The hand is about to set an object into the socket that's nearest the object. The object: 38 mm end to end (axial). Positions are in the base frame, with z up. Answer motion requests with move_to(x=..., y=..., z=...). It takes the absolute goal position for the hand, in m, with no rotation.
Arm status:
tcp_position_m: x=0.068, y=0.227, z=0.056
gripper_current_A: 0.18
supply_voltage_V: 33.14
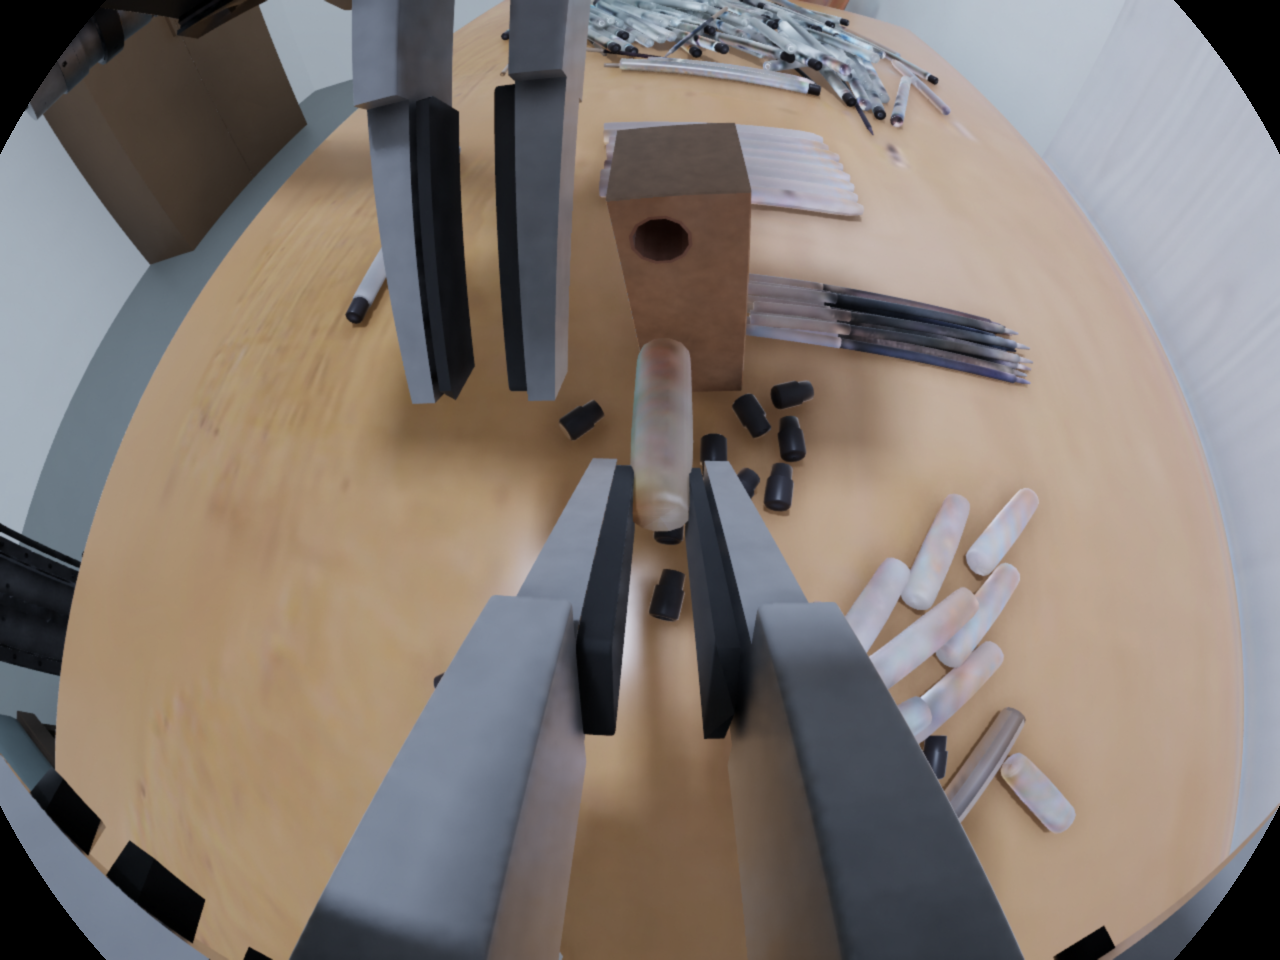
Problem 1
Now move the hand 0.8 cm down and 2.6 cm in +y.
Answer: move_to(x=0.068, y=0.253, z=0.048)
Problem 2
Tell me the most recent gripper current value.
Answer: 0.18 A
